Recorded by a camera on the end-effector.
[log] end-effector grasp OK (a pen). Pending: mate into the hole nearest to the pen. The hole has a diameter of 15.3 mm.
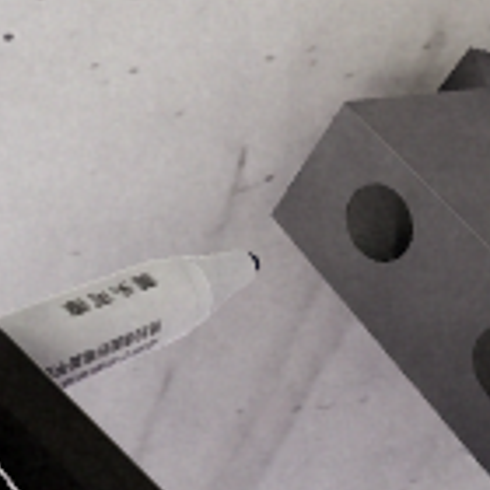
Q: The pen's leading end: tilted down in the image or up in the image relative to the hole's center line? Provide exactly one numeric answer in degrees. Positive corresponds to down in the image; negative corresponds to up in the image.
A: -7
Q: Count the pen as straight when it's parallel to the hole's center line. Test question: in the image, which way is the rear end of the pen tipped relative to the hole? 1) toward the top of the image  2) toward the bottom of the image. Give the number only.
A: 2
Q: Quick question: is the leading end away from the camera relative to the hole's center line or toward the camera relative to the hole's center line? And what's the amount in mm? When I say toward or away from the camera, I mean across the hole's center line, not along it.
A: Away, 1.8 mm
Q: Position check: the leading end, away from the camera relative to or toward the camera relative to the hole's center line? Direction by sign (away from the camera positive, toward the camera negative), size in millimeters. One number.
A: 1.8
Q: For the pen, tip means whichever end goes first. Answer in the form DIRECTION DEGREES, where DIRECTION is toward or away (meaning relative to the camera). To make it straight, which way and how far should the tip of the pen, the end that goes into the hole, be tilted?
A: toward 11
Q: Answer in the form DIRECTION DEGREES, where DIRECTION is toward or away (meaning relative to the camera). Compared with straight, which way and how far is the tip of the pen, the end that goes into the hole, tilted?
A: away 11
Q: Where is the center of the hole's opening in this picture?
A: (378, 222)
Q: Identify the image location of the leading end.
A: (257, 260)
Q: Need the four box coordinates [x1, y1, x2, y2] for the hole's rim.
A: [345, 183, 412, 262]
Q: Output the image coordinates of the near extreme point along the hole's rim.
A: (411, 216)
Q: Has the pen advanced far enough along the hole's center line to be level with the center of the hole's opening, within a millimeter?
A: No
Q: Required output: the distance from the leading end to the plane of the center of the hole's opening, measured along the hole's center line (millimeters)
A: 31.3 mm
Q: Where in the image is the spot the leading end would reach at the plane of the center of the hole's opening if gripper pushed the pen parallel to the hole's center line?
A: (374, 238)
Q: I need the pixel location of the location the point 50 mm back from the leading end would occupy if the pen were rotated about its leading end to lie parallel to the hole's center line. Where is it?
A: (23, 305)
